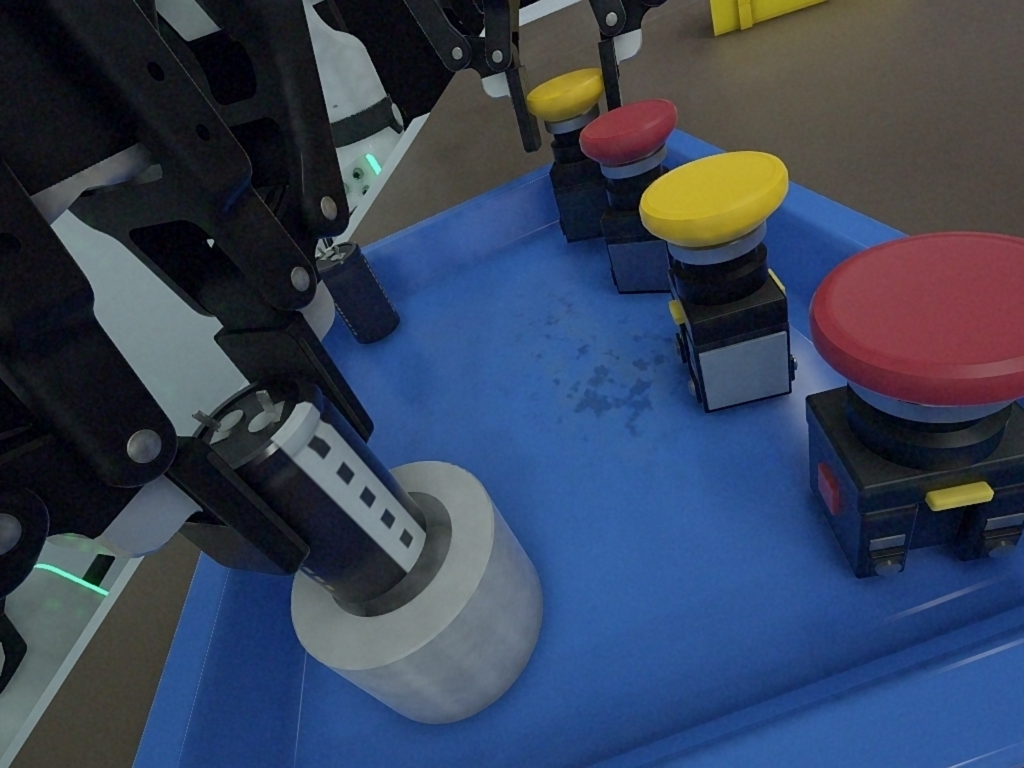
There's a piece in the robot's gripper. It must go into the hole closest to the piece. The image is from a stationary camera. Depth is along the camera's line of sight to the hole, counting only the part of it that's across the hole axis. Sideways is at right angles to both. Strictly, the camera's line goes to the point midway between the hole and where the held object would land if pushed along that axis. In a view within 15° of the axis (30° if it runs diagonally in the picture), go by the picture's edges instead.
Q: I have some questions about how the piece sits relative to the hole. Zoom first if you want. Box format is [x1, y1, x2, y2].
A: [200, 270, 600, 670]
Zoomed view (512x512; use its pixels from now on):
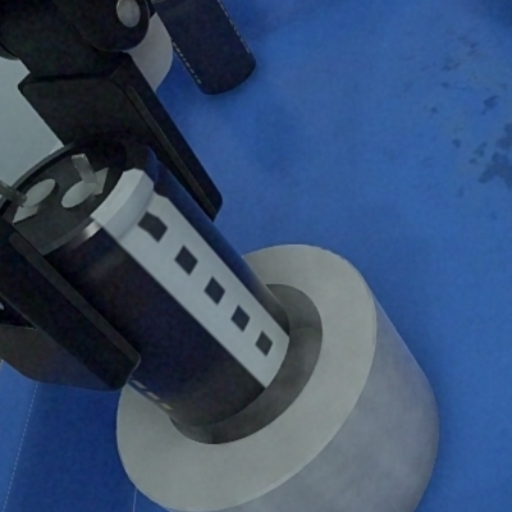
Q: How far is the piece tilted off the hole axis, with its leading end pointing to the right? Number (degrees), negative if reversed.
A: 1
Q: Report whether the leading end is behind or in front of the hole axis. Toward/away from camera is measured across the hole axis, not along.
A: Behind
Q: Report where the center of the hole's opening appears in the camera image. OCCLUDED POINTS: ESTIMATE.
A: (243, 356)
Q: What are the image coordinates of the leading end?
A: (226, 356)
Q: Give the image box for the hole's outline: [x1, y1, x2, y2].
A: [164, 283, 322, 444]
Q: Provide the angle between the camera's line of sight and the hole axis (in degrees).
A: 44
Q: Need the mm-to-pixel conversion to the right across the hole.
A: 5.2
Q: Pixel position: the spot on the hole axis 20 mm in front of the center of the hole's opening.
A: (191, 302)
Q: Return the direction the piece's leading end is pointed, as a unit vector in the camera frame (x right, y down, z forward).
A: [0.35, 0.70, 0.62]
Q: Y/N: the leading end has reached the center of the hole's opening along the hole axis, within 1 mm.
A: Yes
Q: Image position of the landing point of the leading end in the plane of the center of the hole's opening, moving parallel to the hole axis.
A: (227, 357)
